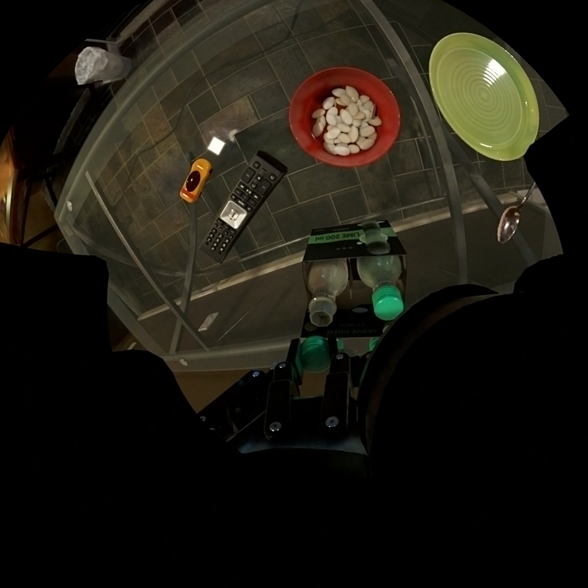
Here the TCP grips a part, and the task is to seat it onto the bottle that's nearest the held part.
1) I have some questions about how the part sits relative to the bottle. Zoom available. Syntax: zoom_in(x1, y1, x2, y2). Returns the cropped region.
zoom_in(250, 300, 350, 400)
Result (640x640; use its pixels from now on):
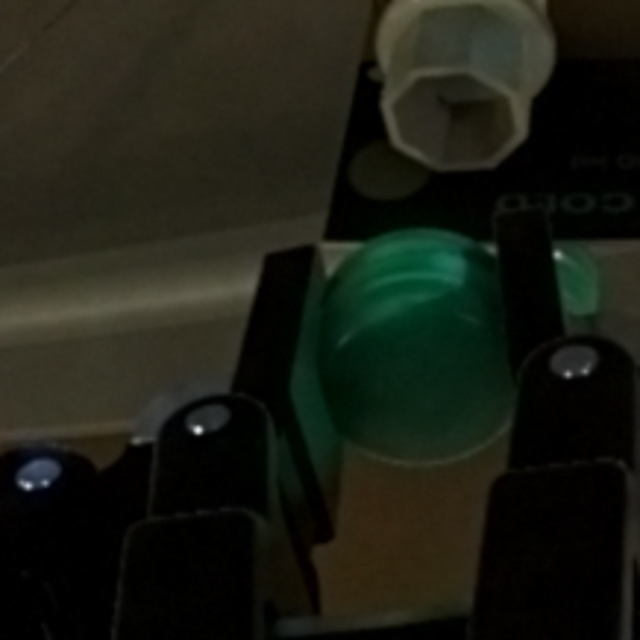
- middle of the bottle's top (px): x=453, y=119
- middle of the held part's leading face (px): x=420, y=311
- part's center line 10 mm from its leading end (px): x=419, y=356
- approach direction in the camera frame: [0.19, -0.59, 0.78]
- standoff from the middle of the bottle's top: 2.81 cm
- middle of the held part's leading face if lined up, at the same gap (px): x=430, y=271
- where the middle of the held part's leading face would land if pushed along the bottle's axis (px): x=444, y=161

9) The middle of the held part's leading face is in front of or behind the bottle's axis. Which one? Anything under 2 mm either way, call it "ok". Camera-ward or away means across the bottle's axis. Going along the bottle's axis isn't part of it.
behind

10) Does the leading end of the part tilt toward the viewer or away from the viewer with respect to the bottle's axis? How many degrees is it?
17 degrees away

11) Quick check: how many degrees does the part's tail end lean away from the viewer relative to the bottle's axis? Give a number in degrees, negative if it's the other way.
-17

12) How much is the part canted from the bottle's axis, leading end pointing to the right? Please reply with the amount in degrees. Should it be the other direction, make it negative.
-5

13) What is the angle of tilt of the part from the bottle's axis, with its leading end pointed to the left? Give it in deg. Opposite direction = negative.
+5
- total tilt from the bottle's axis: 17 degrees
